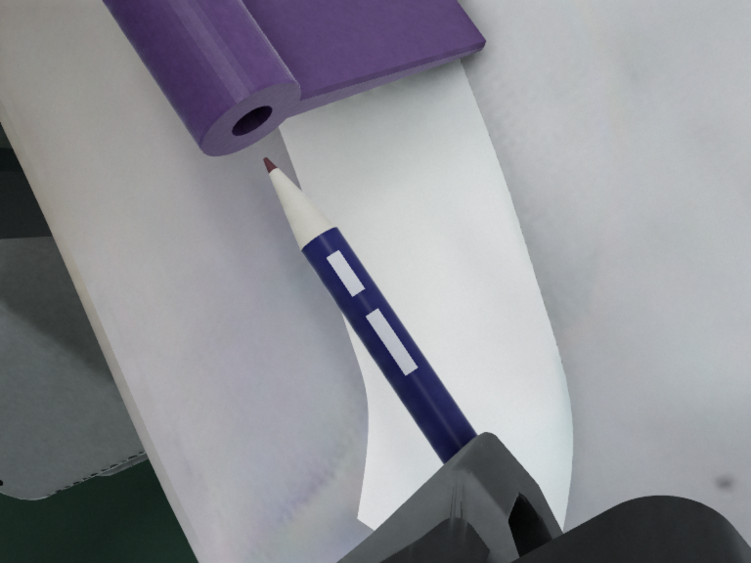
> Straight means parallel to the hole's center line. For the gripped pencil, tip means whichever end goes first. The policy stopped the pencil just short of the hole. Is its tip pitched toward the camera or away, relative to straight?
Its tip is pitched toward the camera.
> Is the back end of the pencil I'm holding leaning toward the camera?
No.
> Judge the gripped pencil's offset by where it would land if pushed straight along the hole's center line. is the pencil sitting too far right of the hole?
no
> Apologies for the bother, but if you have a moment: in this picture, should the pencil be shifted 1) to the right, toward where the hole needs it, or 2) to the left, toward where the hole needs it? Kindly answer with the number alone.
1
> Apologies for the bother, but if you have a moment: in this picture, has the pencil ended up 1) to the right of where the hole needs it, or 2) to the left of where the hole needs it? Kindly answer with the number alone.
2
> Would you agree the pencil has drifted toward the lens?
Yes
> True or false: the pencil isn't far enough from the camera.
True
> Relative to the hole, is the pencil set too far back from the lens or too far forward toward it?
Too far forward toward the lens, 5 mm.
